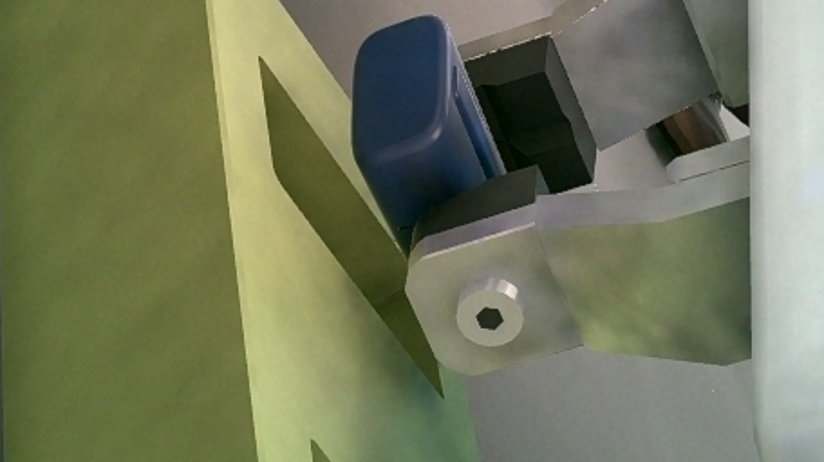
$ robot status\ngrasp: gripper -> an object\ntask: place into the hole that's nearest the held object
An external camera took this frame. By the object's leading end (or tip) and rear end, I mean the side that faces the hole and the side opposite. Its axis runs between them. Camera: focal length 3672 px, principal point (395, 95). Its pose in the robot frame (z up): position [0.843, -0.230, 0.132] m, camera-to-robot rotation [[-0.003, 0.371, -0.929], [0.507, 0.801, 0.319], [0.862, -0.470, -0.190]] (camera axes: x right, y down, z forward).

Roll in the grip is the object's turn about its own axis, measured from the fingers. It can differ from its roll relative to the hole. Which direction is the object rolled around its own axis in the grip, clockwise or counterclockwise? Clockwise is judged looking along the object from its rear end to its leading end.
Counterclockwise
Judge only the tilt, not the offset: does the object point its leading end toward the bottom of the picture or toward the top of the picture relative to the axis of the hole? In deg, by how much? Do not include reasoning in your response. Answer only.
Up, 13°
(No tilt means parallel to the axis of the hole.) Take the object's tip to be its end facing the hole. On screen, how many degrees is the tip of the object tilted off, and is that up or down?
13°, up
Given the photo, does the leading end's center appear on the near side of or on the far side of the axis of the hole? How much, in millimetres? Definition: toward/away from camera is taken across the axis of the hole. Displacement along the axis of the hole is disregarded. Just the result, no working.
Far side, 0.2 mm
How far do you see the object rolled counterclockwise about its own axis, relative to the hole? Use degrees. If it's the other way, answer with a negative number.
+6
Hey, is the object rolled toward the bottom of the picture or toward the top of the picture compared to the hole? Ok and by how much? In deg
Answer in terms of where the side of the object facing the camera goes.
Down, 6°
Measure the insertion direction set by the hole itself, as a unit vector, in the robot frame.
[0.00, 0.00, -1.00]
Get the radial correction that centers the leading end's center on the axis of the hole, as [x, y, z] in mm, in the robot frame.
[0.1, -0.3, 0.0]
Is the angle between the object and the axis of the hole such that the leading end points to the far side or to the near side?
Far side
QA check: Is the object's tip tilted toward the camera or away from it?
The tip is tilted 3° away from the camera.
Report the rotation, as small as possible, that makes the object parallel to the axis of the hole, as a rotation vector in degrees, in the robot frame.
[12, -7, 0]
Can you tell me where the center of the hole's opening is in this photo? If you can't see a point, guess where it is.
(351, 229)
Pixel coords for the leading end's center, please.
(400, 205)
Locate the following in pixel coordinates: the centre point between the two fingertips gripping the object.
(434, 213)
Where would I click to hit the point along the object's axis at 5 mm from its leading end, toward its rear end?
(437, 195)
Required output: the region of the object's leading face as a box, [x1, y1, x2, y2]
[346, 48, 450, 356]
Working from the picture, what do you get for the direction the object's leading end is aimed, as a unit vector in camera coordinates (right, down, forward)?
[-0.94, 0.25, 0.24]
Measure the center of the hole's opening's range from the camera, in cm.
46.3 cm
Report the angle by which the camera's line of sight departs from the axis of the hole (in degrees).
77°
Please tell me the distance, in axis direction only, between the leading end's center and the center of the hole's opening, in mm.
6.9 mm
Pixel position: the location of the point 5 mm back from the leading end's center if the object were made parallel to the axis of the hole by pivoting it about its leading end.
(434, 186)
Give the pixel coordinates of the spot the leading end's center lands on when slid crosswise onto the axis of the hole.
(398, 203)
